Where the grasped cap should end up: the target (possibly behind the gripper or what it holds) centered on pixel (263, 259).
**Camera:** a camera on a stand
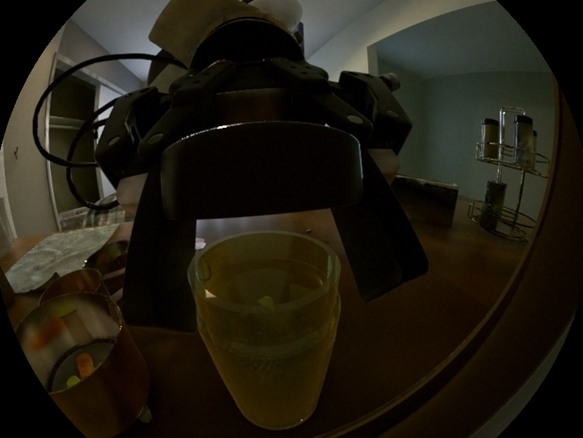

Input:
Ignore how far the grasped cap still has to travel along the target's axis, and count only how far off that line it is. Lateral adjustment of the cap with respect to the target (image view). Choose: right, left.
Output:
Left
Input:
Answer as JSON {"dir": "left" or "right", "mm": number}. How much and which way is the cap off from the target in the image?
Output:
{"dir": "right", "mm": 1}
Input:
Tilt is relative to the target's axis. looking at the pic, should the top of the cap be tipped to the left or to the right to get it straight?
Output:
right
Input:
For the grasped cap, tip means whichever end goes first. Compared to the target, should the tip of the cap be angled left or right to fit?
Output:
Left.
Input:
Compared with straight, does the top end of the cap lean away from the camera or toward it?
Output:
away
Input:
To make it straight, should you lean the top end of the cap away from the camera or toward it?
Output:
toward
